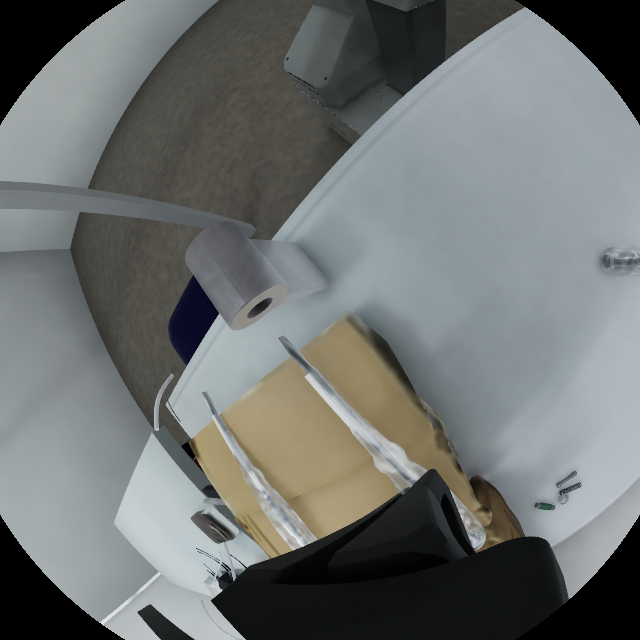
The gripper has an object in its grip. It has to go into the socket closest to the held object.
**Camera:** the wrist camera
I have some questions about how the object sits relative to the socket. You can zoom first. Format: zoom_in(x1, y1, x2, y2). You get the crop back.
zoom_in(190, 250, 350, 410)
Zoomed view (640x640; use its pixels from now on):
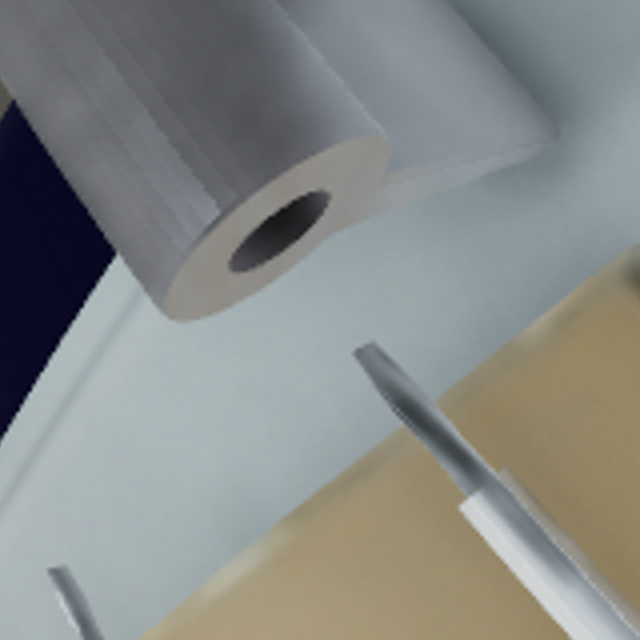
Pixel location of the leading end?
[363, 347]
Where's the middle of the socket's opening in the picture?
[280, 232]
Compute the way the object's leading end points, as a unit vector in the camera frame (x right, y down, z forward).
[-0.66, -0.75, 0.09]
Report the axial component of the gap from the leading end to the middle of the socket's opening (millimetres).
13.6
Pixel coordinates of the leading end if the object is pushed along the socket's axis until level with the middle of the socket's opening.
[275, 235]
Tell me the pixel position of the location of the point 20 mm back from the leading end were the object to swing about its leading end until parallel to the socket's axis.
[501, 516]
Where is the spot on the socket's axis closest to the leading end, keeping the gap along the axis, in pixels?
[367, 343]
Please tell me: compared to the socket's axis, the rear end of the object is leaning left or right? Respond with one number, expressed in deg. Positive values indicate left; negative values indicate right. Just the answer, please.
-1
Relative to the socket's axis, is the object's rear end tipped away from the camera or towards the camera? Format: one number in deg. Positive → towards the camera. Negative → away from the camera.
-1
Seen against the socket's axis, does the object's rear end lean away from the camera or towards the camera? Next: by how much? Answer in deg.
1° away
